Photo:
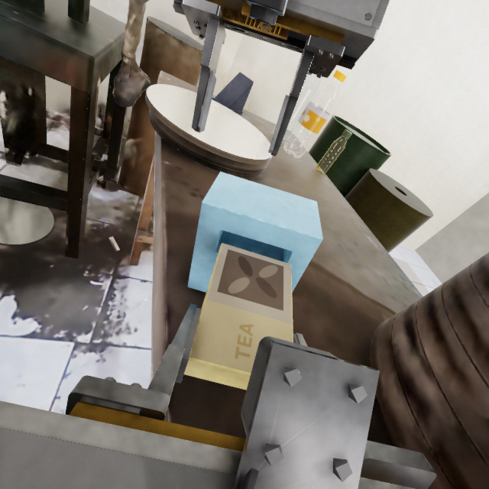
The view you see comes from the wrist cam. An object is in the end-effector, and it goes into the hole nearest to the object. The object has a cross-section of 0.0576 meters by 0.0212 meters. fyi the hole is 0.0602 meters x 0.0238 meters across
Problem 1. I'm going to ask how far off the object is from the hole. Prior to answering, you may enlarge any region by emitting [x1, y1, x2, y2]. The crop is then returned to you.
[160, 210, 370, 420]
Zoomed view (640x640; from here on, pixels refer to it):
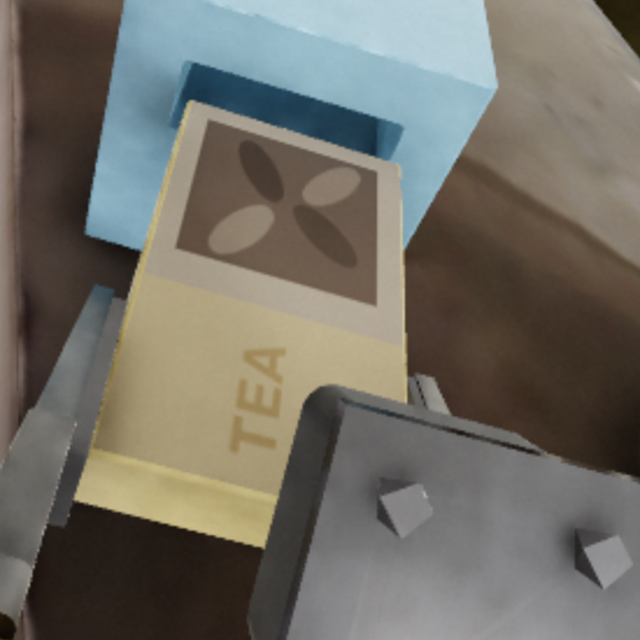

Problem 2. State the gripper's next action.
Tilt the object's rear end 2° to the left and 3° nearer to the camera, pivoting on its leading end. Twist it 3° anticlockwise, as seen from its rear end. Move the object 1.8 mm to the left and 4.1 mm nearer to the camera. Then slide it straight in.

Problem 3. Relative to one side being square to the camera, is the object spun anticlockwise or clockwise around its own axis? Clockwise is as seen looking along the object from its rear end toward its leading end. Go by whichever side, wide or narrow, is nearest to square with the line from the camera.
clockwise
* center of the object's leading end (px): (284, 157)
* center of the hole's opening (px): (283, 126)
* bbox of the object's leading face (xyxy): [170, 96, 402, 213]
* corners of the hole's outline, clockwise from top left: (184, 58), (407, 126), (375, 188), (167, 126)
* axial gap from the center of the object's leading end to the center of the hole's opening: 7.7 mm
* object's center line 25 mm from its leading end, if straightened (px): (271, 226)
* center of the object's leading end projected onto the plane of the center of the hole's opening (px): (287, 139)
